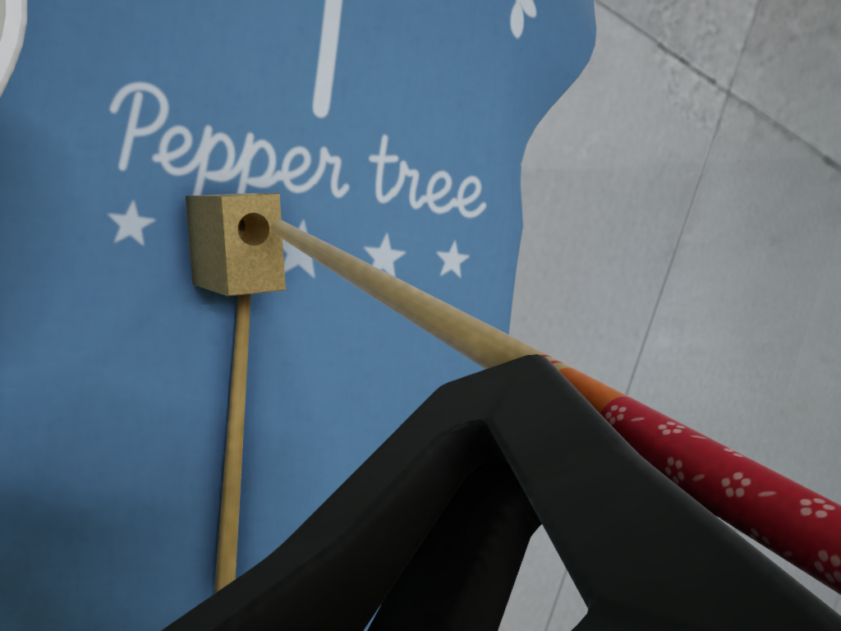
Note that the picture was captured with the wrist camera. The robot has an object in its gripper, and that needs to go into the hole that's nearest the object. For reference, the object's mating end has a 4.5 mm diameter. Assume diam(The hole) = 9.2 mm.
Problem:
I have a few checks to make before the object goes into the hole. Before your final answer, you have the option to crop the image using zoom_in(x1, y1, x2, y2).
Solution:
zoom_in(200, 130, 340, 270)
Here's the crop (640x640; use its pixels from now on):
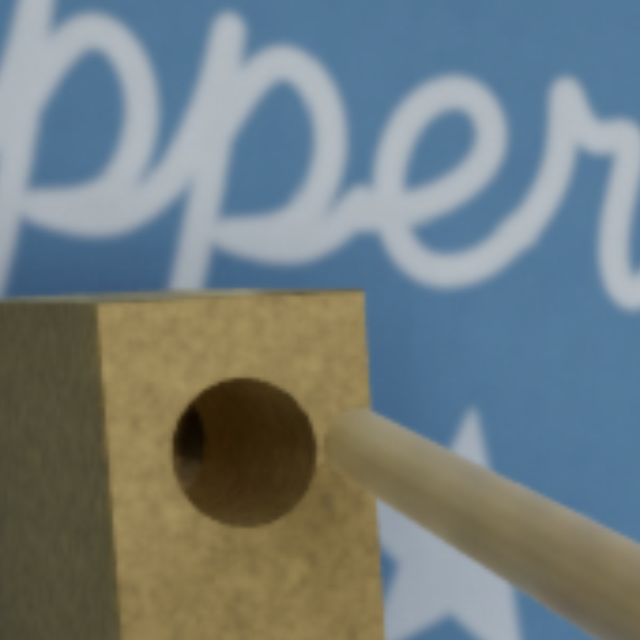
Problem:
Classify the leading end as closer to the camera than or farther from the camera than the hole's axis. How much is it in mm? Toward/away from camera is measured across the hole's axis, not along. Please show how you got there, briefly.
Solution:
Leading end at [356, 442], hole at [244, 453]
Gap along the axis ≈ 13.2 mm
Pushed straight in, it lands at [283, 436]
Its miss has a component of 37.2 px farther from the camera
Scale that way ≈ 15.74 px/mm
Offset = 37.2 / 15.74 = 2.4 mm
So: farther, 2.4 mm
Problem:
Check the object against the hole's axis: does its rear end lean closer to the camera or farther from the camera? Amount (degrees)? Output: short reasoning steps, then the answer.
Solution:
Leading end at [356, 442]
30 mm back along its center line: [487, 516]
If it were straight, that would be at [551, 460]
The difference has a component of 56.8 px closer to the camera
At about 17.9 px/mm, that's 56.8 / 17.9 = 3.2 mm
Its rear end leans asin(3.2 / 30) = 6° that way, so its leading end points farther from the camera
So: closer, 6°
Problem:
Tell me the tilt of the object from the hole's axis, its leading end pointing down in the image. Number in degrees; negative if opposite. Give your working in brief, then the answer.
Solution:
Leading end at [356, 442]
30 mm back along its center line: [487, 516]
If it were straight, that would be at [551, 460]
The difference has a component of 62.0 px down in the image
At about 19.09 px/mm, that's 62.0 / 19.09 = 3.2 mm
Its rear end leans asin(3.2 / 30) = 6° that way, so its leading end points up in the image
So: -6
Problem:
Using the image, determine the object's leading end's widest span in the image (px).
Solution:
72 px
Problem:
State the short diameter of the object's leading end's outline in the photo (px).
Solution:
70 px
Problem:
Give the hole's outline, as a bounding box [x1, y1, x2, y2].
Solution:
[172, 378, 316, 527]
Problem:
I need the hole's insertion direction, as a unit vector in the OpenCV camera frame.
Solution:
[-0.48, -0.12, 0.87]
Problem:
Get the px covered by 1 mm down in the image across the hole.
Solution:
16.3
